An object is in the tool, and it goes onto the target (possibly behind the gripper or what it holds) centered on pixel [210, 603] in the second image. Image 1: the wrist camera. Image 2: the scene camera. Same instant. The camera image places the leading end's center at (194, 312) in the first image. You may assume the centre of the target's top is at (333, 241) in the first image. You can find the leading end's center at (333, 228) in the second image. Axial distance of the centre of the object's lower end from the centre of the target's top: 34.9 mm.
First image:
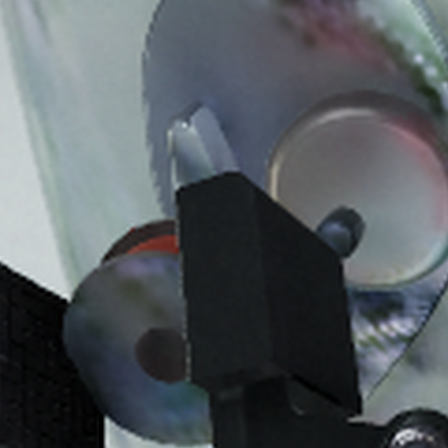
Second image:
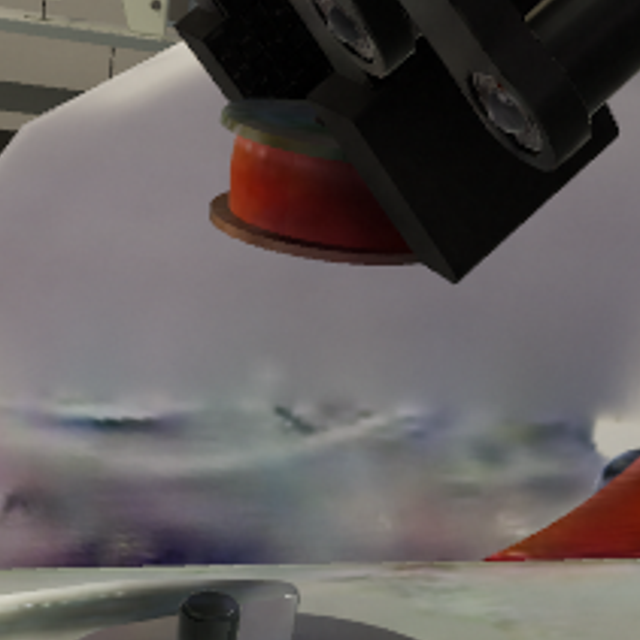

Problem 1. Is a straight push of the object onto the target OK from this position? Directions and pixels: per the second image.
No. Tilt the object's rear end 4.4 deg away from the camera, pivoting on its leading end. Shift the object 7 mm left and 5 mm towards the camera. Then guide it straight on.
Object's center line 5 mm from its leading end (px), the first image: (180, 336)
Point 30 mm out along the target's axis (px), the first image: (258, 357)
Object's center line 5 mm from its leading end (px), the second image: (339, 172)
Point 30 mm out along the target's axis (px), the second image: (244, 287)
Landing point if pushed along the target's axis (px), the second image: (287, 582)
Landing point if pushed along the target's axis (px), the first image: (294, 184)
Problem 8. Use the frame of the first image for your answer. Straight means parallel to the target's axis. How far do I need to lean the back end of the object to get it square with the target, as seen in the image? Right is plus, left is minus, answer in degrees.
-4.4°
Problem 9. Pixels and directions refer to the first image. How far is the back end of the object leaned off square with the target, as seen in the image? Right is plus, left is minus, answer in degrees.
4.4°
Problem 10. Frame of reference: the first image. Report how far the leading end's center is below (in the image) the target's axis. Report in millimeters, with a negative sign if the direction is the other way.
-7
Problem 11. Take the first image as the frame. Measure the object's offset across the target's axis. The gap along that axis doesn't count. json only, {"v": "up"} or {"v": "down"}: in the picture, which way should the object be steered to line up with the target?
{"v": "down"}
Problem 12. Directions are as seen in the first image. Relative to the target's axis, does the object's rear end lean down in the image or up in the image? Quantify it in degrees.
1.2 deg down
